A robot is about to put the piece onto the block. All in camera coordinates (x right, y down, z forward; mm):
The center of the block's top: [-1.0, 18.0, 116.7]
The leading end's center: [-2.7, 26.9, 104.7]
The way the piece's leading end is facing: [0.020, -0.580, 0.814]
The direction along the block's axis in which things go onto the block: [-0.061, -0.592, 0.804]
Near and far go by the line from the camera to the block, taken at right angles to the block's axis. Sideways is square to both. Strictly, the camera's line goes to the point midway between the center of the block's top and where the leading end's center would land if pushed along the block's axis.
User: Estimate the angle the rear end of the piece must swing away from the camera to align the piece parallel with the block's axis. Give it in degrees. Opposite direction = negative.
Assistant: 1

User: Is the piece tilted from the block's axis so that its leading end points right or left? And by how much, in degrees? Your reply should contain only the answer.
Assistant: Right, 5 degrees

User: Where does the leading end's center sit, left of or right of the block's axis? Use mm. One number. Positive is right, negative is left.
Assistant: -2.6
